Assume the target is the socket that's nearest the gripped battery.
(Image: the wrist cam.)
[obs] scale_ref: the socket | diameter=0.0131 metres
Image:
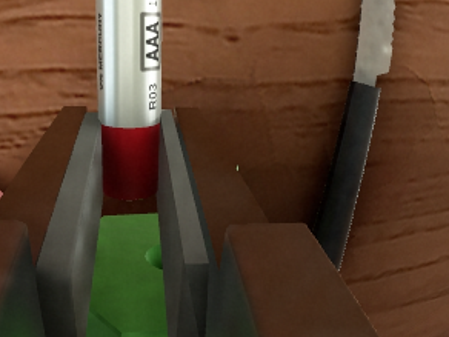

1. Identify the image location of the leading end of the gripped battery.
(129, 194)
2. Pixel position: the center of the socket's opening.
(177, 256)
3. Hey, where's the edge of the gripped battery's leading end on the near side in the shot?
(127, 207)
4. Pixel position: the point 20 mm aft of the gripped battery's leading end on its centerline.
(129, 80)
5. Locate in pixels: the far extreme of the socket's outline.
(176, 242)
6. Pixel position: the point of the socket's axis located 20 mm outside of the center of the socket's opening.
(180, 161)
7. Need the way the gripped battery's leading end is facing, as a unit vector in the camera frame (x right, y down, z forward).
[0.01, 0.94, 0.35]
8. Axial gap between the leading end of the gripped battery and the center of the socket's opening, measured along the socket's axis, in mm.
16 mm
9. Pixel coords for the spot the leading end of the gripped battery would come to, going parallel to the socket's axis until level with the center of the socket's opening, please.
(130, 273)
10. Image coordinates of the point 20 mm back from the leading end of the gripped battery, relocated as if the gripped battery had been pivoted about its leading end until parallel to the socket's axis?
(128, 79)
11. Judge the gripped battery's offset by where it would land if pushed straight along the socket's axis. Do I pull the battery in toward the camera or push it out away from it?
Push it out away from the camera, 8 mm.
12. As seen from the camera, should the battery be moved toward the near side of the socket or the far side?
far
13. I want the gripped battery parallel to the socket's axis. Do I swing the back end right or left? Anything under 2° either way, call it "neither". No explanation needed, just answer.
neither
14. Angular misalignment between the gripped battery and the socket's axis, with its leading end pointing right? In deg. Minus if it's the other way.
0
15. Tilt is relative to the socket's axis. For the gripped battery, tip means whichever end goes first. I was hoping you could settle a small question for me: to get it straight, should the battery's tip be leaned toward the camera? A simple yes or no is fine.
Yes
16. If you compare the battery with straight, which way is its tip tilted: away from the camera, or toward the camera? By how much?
Away from the camera, 5 degrees
